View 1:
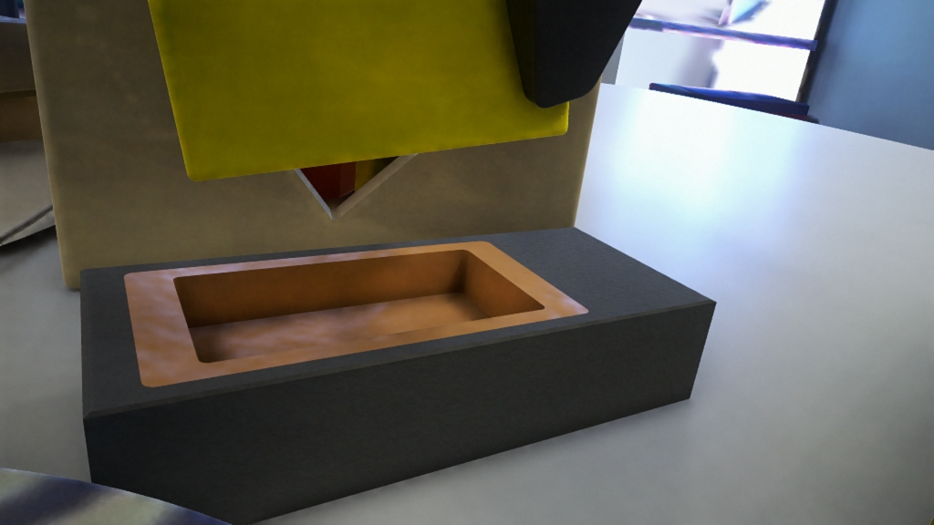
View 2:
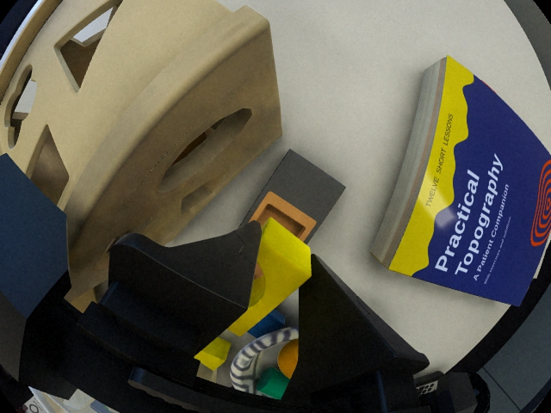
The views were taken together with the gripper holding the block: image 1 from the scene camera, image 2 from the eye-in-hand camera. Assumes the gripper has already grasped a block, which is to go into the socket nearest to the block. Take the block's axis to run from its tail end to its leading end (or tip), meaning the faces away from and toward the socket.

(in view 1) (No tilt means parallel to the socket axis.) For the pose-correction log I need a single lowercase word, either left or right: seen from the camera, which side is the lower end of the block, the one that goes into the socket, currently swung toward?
right
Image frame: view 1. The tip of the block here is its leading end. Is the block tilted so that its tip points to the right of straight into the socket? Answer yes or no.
yes
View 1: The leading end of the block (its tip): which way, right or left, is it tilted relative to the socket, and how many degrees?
Right, 7°
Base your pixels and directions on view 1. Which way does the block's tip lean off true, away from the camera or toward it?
Away
